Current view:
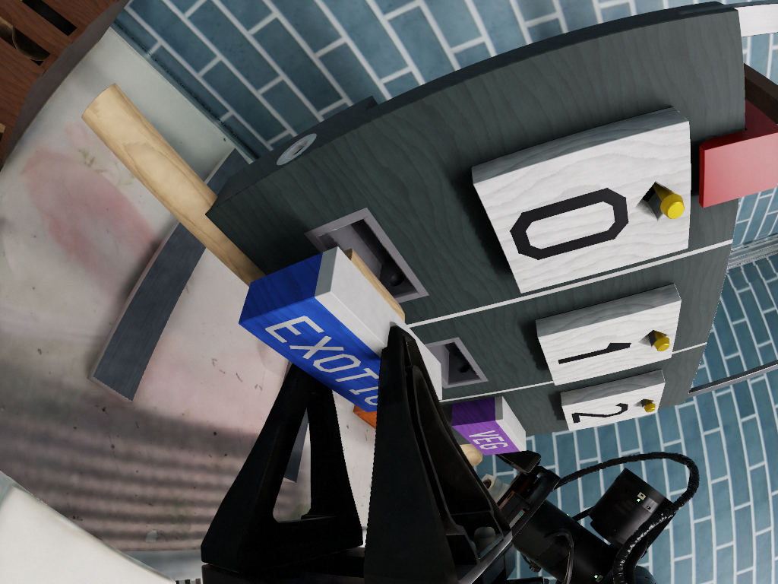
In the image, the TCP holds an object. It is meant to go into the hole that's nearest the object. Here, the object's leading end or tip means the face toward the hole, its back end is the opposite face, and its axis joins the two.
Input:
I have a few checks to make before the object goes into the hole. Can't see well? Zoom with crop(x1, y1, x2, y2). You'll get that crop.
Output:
crop(250, 190, 460, 400)
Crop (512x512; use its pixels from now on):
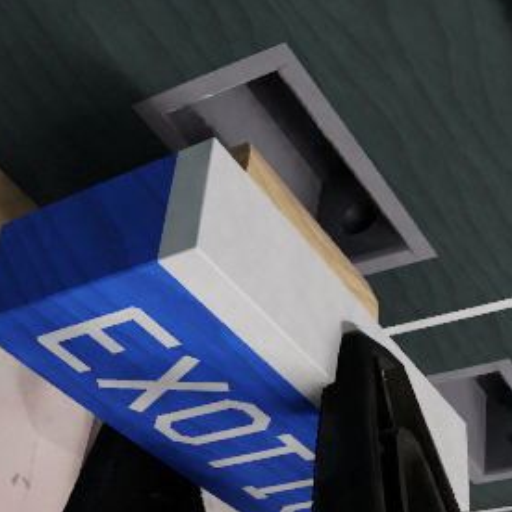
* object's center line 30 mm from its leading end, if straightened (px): (237, 394)
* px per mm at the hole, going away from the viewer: 4.3
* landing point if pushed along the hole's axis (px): (278, 195)
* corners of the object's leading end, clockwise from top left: (158, 172), (249, 137), (371, 283), (288, 307)
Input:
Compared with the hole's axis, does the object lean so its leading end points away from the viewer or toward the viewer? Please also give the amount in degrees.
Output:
0 degrees
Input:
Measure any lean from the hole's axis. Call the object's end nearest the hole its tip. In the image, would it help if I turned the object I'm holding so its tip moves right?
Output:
Yes
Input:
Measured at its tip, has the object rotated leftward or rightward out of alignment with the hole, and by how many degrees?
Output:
Leftward, 5°
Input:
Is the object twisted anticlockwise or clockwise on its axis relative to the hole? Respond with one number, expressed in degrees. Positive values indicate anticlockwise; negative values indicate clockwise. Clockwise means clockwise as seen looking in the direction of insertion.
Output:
-1
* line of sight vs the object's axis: 51 degrees
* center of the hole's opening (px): (292, 184)
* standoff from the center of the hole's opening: 8 mm
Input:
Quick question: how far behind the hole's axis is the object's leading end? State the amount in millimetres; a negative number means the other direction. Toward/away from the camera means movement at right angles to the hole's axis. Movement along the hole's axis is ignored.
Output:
3
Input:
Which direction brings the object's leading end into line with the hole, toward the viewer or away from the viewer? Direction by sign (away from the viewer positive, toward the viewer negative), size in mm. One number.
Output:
-3
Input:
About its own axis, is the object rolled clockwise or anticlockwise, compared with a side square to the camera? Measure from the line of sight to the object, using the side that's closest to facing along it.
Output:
anticlockwise
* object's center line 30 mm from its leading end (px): (255, 398)
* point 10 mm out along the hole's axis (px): (283, 231)
